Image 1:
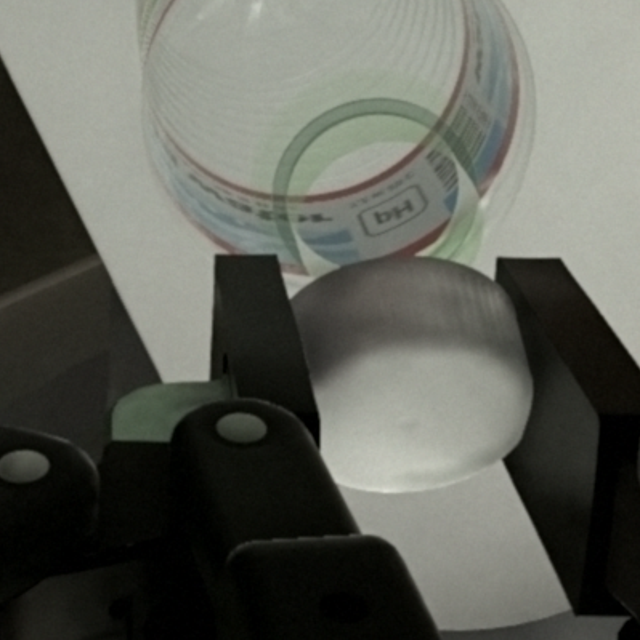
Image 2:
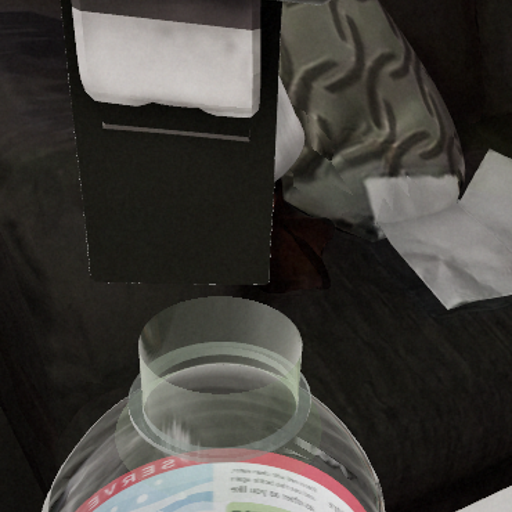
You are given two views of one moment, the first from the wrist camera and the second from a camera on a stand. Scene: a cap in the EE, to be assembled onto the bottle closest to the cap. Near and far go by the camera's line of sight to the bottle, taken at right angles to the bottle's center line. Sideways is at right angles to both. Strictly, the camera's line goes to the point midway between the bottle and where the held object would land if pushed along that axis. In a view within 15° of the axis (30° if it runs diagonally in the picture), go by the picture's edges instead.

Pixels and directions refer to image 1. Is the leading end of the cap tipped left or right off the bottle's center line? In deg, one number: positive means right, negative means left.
8.8
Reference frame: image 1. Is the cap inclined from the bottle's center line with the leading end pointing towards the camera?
yes
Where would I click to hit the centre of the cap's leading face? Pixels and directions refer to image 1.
(392, 340)
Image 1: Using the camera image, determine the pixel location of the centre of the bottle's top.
(375, 199)
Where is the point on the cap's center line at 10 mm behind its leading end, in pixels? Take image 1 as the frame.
(406, 414)
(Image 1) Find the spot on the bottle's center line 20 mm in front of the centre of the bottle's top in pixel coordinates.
(402, 257)
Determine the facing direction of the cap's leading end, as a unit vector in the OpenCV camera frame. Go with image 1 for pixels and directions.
[0.00, -0.65, 0.76]
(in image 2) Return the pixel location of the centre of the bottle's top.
(222, 394)
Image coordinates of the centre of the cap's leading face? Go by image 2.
(209, 163)
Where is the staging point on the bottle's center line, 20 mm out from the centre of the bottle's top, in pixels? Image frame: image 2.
(222, 295)
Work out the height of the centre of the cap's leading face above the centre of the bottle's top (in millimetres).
39 mm
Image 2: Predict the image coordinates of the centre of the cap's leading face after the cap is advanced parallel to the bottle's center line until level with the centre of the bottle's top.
(212, 376)
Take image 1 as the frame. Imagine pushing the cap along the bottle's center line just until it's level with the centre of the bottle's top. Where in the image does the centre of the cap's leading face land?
(341, 209)
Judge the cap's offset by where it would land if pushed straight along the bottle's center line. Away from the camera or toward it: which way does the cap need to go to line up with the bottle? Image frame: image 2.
toward
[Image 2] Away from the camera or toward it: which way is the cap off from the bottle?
away
